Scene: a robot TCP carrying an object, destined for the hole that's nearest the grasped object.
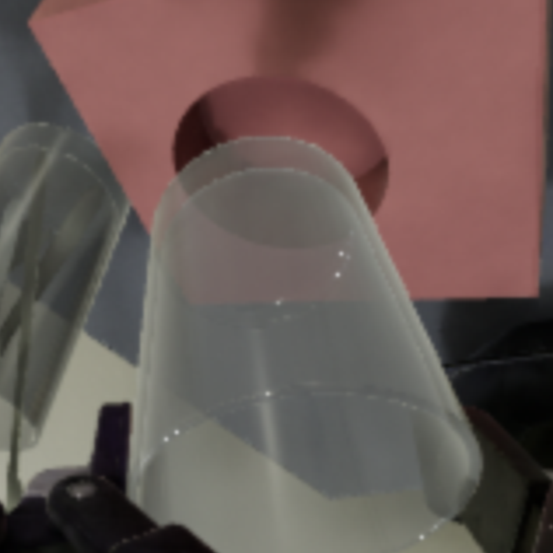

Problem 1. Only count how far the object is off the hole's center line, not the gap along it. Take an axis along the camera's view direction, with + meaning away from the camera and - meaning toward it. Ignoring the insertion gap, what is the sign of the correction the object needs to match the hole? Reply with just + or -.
-
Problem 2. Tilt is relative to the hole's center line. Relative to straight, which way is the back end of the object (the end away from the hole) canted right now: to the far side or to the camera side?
Camera side
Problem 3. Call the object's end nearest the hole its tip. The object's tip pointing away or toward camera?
away
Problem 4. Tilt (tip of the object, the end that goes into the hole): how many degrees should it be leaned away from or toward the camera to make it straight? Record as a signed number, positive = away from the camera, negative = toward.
-15°
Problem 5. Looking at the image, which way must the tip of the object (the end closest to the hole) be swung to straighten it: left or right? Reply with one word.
right
